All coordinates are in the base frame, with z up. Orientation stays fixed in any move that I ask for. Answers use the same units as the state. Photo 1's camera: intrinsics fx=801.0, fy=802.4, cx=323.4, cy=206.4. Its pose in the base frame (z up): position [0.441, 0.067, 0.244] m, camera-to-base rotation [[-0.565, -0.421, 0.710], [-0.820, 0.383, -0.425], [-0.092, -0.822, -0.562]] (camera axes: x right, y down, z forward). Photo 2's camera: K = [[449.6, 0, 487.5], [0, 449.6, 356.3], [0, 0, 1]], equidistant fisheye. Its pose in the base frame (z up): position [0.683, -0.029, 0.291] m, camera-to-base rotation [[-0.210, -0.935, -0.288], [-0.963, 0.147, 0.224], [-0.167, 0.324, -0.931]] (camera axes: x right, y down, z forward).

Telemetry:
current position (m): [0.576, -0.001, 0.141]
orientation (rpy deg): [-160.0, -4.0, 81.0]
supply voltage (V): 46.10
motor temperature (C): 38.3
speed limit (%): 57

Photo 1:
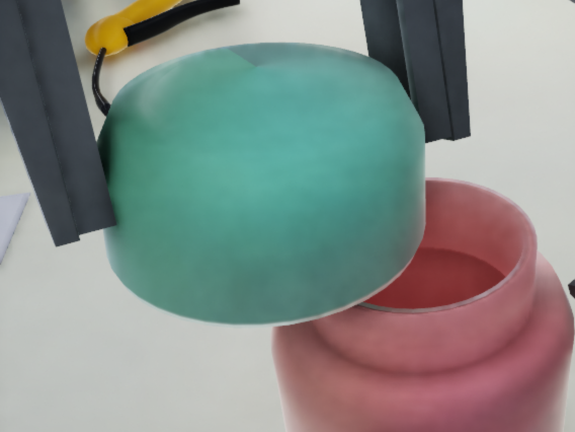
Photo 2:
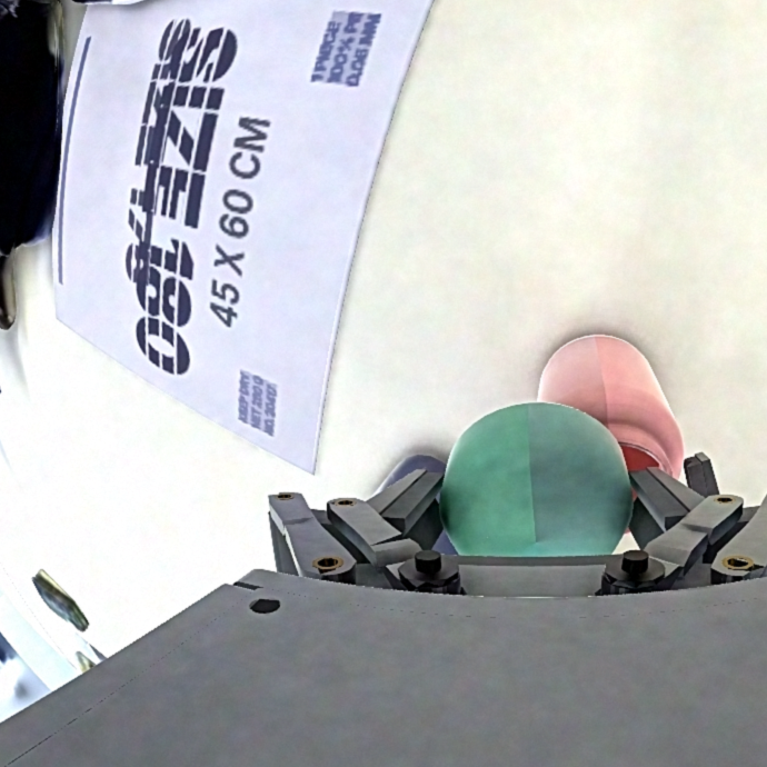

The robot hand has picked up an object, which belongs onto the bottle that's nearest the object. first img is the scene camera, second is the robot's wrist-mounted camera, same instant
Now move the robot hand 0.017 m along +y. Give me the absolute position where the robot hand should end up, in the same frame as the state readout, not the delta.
[0.576, 0.016, 0.141]

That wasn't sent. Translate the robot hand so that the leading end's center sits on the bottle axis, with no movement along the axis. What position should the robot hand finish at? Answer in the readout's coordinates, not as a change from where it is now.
[0.558, -0.031, 0.141]
